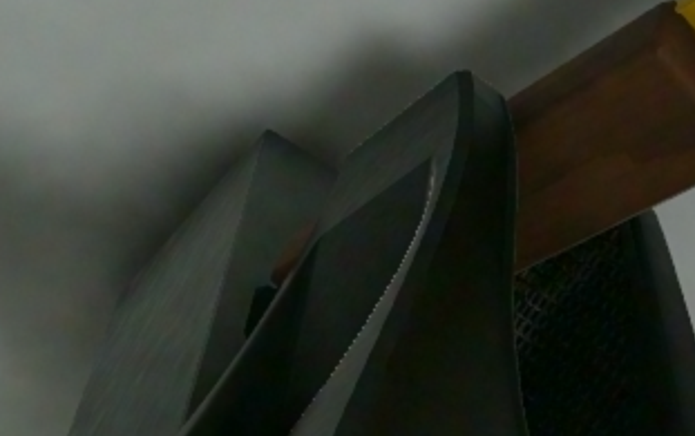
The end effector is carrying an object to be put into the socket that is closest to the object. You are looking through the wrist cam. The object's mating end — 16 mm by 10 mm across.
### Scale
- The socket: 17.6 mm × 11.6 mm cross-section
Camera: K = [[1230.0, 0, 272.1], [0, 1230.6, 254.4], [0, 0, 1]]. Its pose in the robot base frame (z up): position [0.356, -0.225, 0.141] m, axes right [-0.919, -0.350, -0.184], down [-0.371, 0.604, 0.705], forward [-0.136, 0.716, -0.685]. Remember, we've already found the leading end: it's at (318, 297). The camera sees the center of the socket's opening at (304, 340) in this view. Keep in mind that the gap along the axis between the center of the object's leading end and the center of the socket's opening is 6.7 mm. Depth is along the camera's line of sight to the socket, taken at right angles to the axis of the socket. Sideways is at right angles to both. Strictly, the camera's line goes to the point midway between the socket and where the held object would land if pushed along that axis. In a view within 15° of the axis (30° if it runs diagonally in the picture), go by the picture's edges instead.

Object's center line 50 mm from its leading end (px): (620, 129)
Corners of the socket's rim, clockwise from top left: (258, 278), (362, 338), (351, 404), (240, 342)
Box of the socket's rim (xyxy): [240, 278, 362, 404]
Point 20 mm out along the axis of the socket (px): (391, 264)
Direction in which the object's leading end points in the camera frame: [-0.59, 0.37, 0.71]
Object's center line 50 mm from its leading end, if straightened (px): (582, 59)
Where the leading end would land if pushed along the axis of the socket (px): (291, 321)

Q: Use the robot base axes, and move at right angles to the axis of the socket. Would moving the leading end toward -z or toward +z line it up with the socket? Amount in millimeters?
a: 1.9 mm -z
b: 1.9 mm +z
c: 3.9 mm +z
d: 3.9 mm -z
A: b

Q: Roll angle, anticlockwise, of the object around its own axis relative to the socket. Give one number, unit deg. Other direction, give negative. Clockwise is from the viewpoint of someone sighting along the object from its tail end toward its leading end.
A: -10

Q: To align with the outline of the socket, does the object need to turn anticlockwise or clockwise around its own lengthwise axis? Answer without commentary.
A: Anticlockwise

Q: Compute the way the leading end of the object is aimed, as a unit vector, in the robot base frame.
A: [0.31, 0.94, -0.12]

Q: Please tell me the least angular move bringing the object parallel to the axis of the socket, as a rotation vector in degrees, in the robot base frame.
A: [7, -1, 7]

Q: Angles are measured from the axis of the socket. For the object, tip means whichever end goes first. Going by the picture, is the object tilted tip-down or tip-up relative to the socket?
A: tip-up

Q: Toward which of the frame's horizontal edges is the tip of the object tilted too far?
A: Toward the top edge

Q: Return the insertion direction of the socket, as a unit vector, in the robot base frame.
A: [0.20, 0.98, 0.00]

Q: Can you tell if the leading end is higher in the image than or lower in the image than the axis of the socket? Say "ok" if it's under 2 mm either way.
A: Higher

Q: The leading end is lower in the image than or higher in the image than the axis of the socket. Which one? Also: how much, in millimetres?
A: Higher, 3.1 mm

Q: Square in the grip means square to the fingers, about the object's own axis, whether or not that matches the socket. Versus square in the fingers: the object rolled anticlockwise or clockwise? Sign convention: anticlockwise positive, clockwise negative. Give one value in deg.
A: -12
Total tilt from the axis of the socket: 10°
